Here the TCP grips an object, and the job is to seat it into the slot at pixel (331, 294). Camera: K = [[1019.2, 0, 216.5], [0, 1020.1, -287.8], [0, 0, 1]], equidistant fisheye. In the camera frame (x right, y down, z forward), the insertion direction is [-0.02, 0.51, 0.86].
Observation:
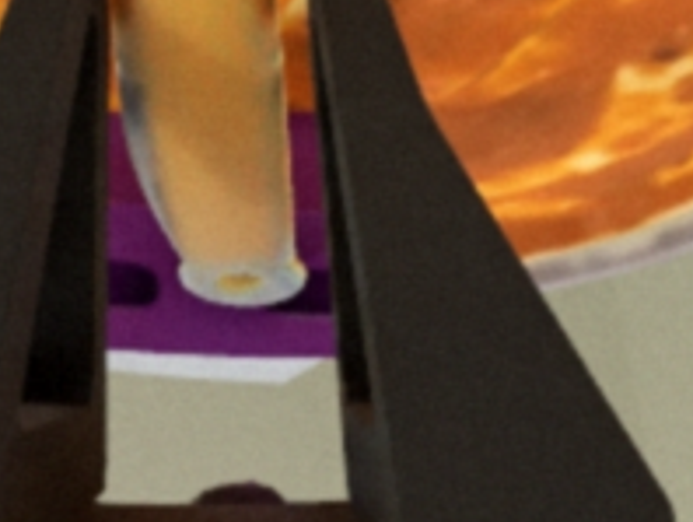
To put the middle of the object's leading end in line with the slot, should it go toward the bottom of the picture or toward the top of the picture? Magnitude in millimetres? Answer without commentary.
up, 0.4 mm
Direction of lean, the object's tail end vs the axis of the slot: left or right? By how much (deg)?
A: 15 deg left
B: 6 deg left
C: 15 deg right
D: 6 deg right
B
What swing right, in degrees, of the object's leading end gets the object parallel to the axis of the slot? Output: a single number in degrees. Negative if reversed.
-6
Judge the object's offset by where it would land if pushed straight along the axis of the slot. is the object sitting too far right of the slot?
no
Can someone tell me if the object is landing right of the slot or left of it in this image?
It's landing left of it.
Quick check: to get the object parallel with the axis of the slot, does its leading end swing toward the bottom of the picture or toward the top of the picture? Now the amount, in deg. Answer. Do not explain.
up, 26 deg
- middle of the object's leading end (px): (246, 299)
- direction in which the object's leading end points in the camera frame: [0.09, 0.84, 0.54]
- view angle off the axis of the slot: 8 deg
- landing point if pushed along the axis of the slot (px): (245, 298)
